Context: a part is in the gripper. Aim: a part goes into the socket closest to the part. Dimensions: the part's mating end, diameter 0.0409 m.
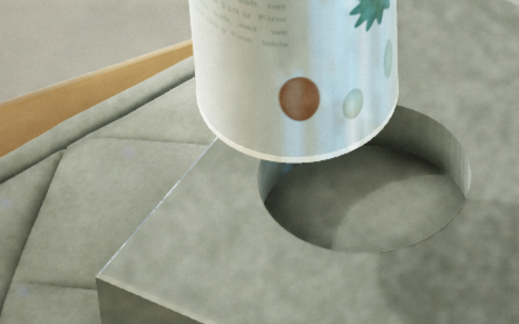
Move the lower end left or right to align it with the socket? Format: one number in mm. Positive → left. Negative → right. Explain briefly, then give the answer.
Lower end at (297, 92), socket at (363, 175)
Gap along the axis ≈ 29.7 mm
Pushed straight in, it lands at (302, 195)
Its miss has a component of 61.7 px left
Scale that way ≈ 4.74 px/mm
Offset = 61.7 / 4.74 = 13.0 mm
So: -13.0
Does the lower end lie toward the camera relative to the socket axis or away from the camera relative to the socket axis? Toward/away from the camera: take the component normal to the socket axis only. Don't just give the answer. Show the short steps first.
Lower end at (297, 92), socket at (363, 175)
Gap along the axis ≈ 29.7 mm
Pushed straight in, it lands at (302, 195)
Its miss has a component of 17.2 px toward the camera
Scale that way ≈ 3.37 px/mm
Offset = 17.2 / 3.37 = 5.1 mm
So: Toward
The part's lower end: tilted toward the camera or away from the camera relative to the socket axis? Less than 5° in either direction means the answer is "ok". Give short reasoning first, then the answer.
Lower end at (297, 92)
20 mm back along its center line: (294, 20)
If it were straight, that would be at (293, 19)
The difference has a component of 1.2 px toward the camera
At about 3.39 px/mm, that's 1.2 / 3.39 = 0.4 mm
Its top leans asin(0.4 / 20) = 1° that way, so its lower end points away from the camera
So: ok
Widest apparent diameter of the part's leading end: 201 px
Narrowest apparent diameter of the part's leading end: 141 px
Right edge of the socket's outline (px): (470, 171)
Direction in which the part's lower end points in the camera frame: [0.02, 0.68, 0.73]
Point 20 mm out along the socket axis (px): (361, 107)
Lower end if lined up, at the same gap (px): (360, 73)
